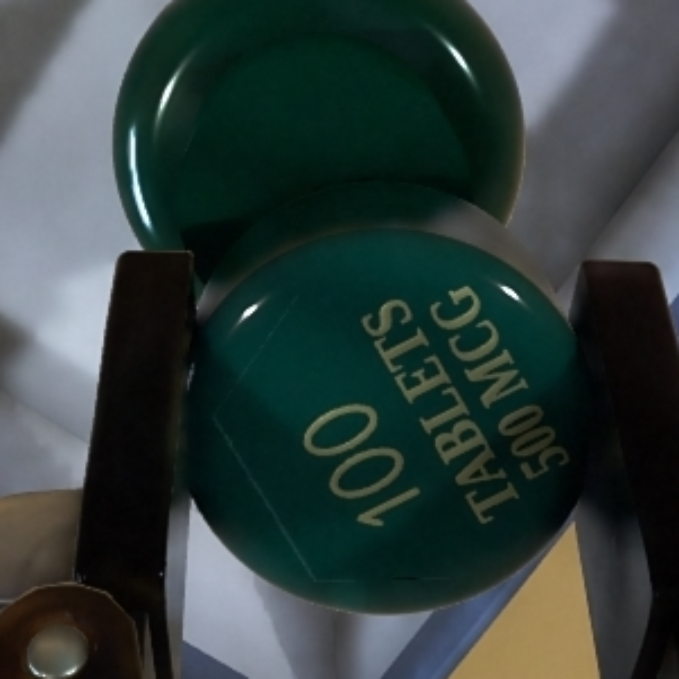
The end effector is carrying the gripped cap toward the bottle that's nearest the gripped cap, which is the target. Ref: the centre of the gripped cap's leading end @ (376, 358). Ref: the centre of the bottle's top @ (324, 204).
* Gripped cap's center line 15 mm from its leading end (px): (384, 423)
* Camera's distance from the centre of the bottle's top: 15.1 cm
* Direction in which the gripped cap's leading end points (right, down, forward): [0.04, -0.24, 0.97]
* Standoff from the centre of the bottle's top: 1.3 mm
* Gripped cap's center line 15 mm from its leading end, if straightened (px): (386, 415)
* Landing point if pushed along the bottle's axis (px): (375, 353)

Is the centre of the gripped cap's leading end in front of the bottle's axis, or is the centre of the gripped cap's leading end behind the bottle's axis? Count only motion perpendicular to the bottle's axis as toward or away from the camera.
Behind

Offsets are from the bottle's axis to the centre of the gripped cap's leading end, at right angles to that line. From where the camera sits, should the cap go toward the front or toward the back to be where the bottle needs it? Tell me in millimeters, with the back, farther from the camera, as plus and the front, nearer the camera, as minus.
-17.0 mm

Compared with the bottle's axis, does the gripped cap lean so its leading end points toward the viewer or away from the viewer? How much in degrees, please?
Toward, 3 deg

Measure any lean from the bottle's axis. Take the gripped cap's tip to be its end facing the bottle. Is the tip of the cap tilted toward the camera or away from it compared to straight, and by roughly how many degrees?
Toward the camera, 3°
